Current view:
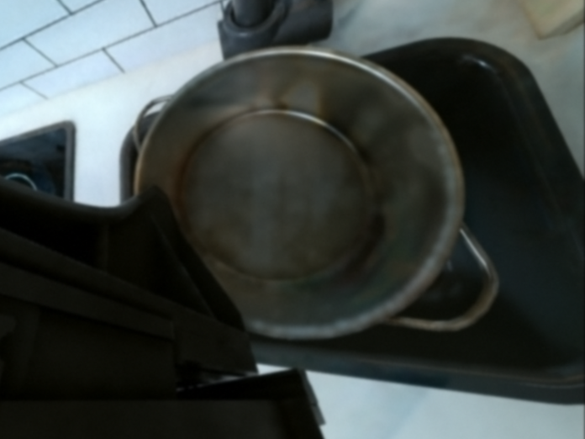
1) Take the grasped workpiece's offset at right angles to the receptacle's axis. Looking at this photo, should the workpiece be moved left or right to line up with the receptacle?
It should be moved right.

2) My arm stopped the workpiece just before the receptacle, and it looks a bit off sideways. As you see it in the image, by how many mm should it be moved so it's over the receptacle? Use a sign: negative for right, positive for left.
-11.2 mm

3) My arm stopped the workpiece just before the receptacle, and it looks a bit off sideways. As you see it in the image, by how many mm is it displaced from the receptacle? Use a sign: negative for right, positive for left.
+11.2 mm

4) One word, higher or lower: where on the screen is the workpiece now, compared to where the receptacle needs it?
higher
